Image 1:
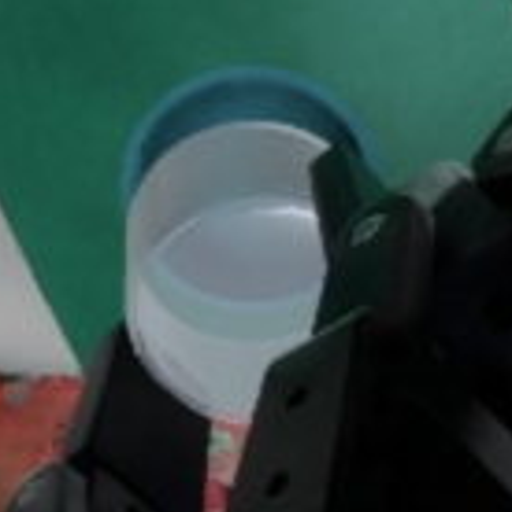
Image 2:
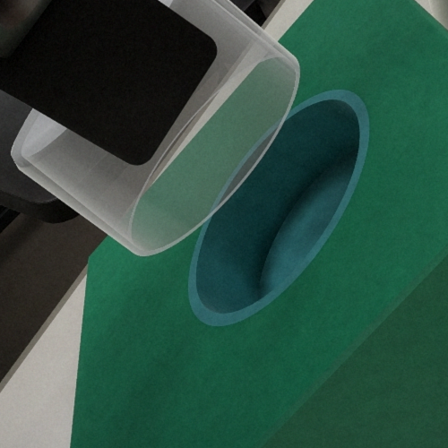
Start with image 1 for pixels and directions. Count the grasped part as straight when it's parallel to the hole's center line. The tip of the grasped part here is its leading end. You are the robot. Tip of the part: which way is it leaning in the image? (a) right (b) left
b

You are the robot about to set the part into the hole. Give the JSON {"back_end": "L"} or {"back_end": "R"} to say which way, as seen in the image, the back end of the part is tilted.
{"back_end": "R"}

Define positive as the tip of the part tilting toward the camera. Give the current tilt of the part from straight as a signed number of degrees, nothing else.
3

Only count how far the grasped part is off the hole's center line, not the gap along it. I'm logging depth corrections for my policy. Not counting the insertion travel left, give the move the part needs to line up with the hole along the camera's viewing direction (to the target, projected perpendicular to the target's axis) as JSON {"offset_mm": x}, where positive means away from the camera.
{"offset_mm": -2}

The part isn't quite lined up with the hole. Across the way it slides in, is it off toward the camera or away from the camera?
away
